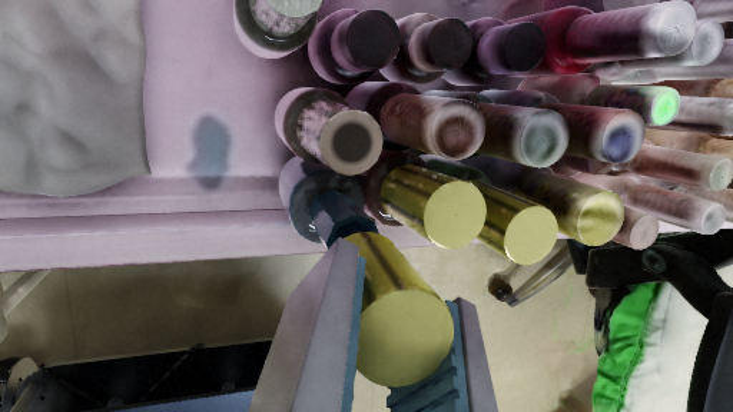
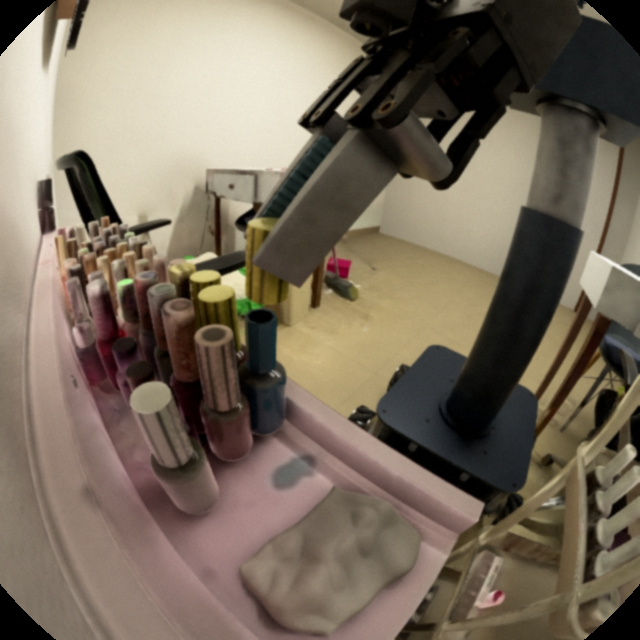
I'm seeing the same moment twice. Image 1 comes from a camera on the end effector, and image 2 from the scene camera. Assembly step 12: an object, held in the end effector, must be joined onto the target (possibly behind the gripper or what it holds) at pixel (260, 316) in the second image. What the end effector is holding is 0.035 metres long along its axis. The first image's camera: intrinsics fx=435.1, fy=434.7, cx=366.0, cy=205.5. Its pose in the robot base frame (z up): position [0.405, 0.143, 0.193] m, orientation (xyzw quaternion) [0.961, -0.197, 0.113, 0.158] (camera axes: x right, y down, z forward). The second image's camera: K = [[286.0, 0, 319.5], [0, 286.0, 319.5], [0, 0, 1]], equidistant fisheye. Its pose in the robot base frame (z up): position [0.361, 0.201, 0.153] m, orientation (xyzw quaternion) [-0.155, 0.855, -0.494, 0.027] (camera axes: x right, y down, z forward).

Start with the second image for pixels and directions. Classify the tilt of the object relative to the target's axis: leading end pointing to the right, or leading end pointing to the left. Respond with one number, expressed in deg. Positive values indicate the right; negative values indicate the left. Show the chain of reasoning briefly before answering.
Leading end at [266, 293]
30 mm back along its center line: [270, 234]
If it were straight, that would be at [269, 232]
The difference has a component of 1.4 px to the right
At about 2.28 px/mm, that's 1.4 / 2.28 = 0.6 mm
Its back end leans asin(0.6 / 30) = 1° that way, so its leading end points to the left
Answer: -1
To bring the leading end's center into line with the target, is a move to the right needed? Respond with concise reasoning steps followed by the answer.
Leading end at [266, 293], target at [260, 316]
Gap along the axis ≈ 11.4 mm
Pushed straight on, it lands at [266, 314]
Its miss has a component of 5.8 px to the right
Scale that way ≈ 2.0 px/mm
Offset = 5.8 / 2.0 = 2.9 mm
Answer: No
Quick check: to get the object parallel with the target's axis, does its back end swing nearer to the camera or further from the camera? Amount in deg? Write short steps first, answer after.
If it were straight, the object would be seen about 64° from end-on
It's seen about 60° from end-on
Its back end leans 64 - 60 = 4° nearer to the camera, so its leading end points further from the camera
Answer: 4° further
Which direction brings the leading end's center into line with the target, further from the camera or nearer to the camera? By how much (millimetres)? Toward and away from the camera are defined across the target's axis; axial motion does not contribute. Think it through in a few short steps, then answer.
The second image: leading end at [266, 293], target at [260, 316]
The first image: leading end at [363, 269], target at [354, 242]
Let g be the gap along the axis, d the offset away from the second image's camera, and s the offset to the right in the second image
s ≈ 2.9 mm
In the second image it looks 10.7 mm out along the axis: 0.86 g + 0.51 d - 0.01 s = 10.7
In the first image it looks 7.1 mm out along the axis: 0.42 g + 0.88 d + 0.21 s = 7.1
Solving: g = 11.3 mm, d = 2.0 mm
Answer: 2.0 mm nearer
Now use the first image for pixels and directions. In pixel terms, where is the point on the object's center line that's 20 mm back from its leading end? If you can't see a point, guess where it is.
[383, 303]
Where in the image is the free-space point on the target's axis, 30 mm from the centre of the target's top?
[388, 288]
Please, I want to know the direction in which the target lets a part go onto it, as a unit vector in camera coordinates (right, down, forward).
[-0.28, -0.26, 0.92]
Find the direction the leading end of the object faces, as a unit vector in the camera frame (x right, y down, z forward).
[-0.22, -0.24, 0.95]
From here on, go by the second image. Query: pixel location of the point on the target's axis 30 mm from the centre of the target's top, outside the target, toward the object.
[261, 258]
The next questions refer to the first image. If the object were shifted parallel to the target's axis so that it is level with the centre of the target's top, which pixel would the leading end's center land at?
[352, 253]
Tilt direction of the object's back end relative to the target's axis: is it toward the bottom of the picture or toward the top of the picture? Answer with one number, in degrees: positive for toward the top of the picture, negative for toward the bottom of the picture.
2
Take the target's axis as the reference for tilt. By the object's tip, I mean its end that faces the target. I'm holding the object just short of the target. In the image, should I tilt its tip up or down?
Up
